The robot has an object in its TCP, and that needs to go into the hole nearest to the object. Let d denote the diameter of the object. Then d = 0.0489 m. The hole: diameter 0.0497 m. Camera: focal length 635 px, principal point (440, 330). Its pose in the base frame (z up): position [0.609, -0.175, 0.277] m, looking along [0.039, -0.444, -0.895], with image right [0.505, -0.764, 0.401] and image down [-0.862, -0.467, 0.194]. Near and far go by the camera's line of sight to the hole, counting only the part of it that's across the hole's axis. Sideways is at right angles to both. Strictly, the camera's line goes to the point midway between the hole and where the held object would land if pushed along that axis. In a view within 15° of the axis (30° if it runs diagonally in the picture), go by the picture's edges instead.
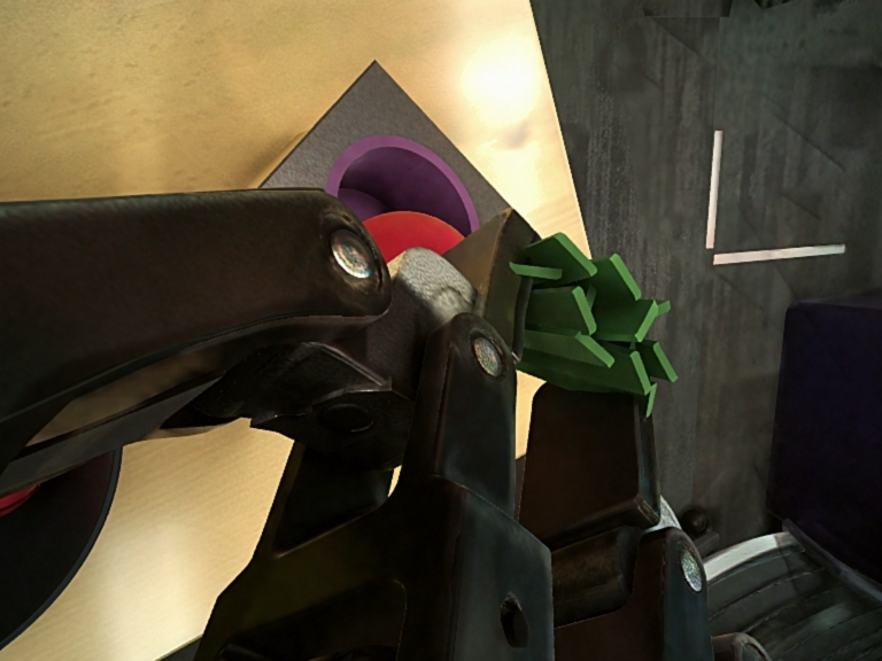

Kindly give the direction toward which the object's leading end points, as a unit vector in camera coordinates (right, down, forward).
[-0.47, -0.04, 0.88]
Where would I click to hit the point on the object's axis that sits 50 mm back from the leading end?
(526, 314)
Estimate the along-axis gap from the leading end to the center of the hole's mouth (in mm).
26.5 mm
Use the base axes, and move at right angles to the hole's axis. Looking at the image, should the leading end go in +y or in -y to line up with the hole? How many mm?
-y, 3.1 mm
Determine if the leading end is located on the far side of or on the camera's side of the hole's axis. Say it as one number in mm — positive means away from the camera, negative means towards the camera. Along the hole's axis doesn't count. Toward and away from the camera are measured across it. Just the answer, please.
-35.9
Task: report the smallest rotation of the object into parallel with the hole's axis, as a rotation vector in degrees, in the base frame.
[1, 16, 0]
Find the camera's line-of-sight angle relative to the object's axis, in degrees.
25.3°
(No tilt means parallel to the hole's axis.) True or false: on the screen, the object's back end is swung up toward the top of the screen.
False
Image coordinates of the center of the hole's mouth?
(409, 222)
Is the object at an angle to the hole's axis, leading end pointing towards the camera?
No
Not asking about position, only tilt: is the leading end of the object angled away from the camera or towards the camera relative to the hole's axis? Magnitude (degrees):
Away, 13.8°
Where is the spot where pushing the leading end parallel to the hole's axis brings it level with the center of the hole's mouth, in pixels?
(356, 332)
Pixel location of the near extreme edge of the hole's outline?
(349, 251)
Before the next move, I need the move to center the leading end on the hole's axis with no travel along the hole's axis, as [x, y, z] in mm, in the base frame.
[37.4, -3.1, -18.3]
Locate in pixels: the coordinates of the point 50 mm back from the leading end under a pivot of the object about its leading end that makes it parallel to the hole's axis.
(552, 249)
